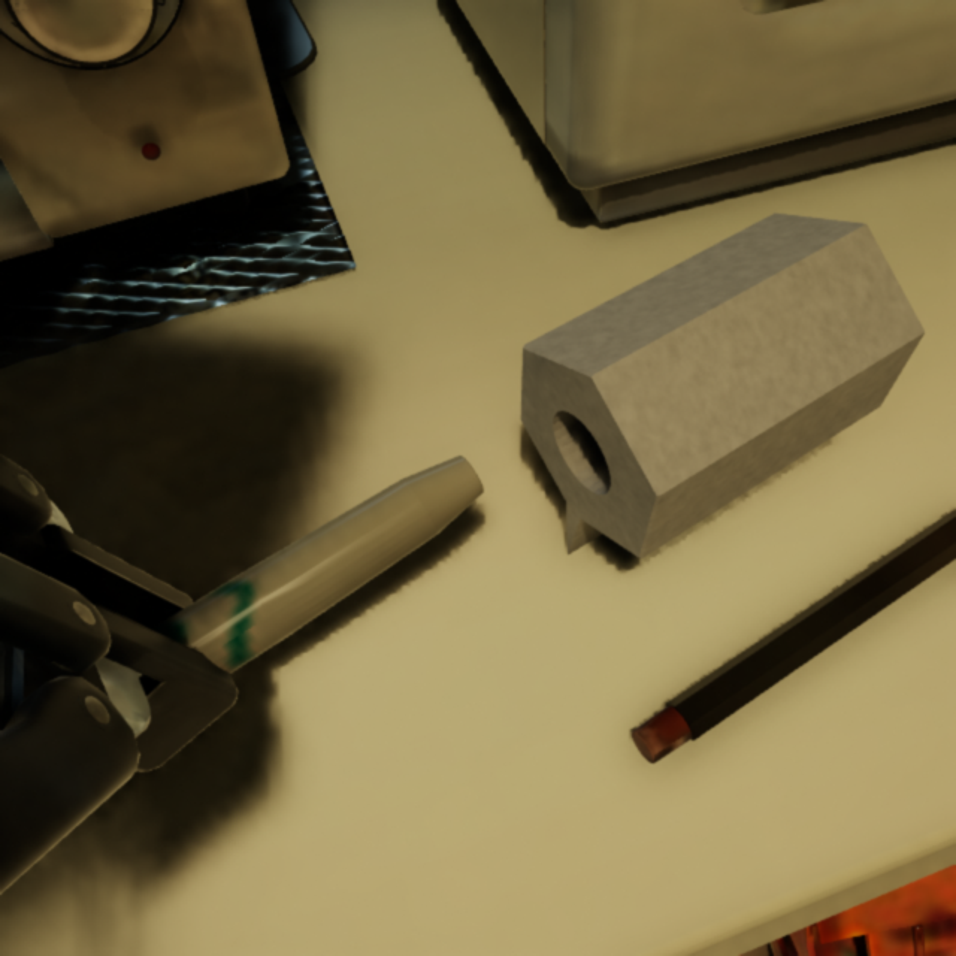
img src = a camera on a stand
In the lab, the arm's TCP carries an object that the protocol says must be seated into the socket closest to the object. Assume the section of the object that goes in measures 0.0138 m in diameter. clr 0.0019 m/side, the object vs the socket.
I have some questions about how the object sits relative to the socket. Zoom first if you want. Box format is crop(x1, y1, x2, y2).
crop(230, 160, 740, 670)
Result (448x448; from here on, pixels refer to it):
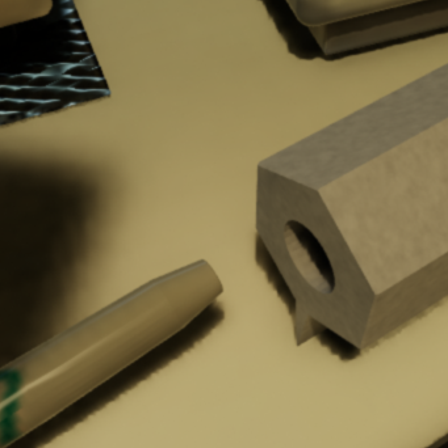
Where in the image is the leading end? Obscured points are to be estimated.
x=213, y=275
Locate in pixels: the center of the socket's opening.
x=308, y=257
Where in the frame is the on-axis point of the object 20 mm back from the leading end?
x=134, y=324
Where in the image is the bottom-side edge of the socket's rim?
x=329, y=293
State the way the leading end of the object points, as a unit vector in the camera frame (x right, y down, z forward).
[0.83, -0.53, 0.19]
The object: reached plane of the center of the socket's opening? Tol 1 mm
No
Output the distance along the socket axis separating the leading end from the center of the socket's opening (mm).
17.7 mm
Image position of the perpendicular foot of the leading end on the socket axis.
x=239, y=297
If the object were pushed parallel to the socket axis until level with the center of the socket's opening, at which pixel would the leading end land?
x=279, y=237
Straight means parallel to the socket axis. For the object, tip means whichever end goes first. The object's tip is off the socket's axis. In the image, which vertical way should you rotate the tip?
Down
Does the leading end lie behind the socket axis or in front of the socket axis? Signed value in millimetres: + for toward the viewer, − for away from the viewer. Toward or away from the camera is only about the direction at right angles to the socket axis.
-8.8
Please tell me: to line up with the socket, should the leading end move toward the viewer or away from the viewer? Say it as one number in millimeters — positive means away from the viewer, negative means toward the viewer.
-8.8
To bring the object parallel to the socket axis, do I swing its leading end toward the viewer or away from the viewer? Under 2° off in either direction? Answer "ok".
Away
